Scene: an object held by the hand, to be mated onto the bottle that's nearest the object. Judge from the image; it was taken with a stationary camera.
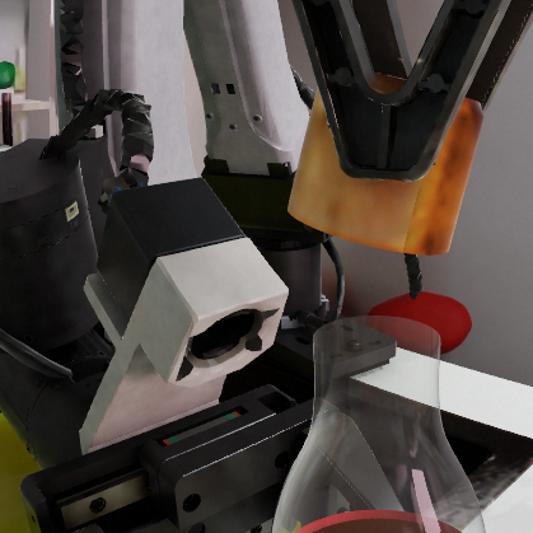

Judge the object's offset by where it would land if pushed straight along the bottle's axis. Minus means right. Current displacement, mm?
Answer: 1.8 mm
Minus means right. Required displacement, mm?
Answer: -1.8 mm
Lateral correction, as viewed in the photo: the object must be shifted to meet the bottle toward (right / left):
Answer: Right
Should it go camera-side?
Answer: No.
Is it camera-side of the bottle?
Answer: Yes.
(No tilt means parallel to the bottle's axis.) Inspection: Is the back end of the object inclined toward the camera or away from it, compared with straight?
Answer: The back end is inclined 2.7° away from the camera.
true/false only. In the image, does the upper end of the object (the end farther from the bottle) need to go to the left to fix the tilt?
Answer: true
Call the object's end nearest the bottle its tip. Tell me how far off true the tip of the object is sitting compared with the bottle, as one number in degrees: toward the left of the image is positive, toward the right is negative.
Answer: 13.1°
